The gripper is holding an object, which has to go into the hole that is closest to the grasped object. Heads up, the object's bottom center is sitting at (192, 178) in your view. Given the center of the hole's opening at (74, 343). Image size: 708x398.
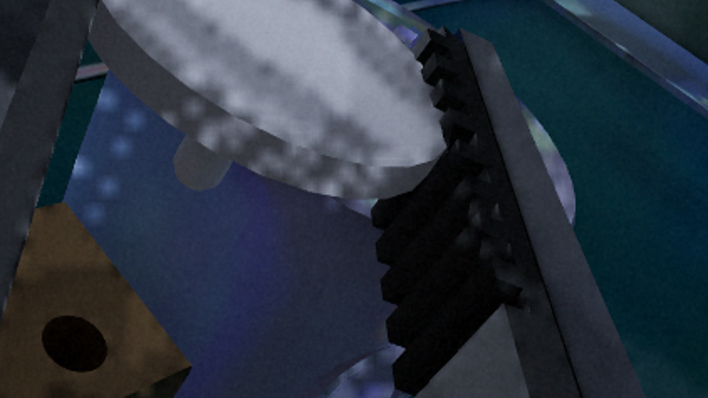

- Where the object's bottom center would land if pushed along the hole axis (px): (105, 333)
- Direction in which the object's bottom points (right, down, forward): [-0.44, 0.80, 0.42]
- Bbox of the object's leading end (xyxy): [168, 160, 215, 196]
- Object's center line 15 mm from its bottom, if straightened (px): (267, 43)
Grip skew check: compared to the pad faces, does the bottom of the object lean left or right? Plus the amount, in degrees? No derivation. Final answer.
0°
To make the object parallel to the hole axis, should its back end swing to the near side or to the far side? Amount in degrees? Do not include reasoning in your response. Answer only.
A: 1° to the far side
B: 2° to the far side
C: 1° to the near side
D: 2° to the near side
D
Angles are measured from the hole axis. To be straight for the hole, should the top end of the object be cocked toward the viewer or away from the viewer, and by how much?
Toward the viewer, 2°
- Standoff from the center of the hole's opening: 21 mm
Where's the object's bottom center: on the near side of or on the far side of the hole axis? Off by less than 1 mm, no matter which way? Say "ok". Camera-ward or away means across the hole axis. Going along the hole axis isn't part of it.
Far side
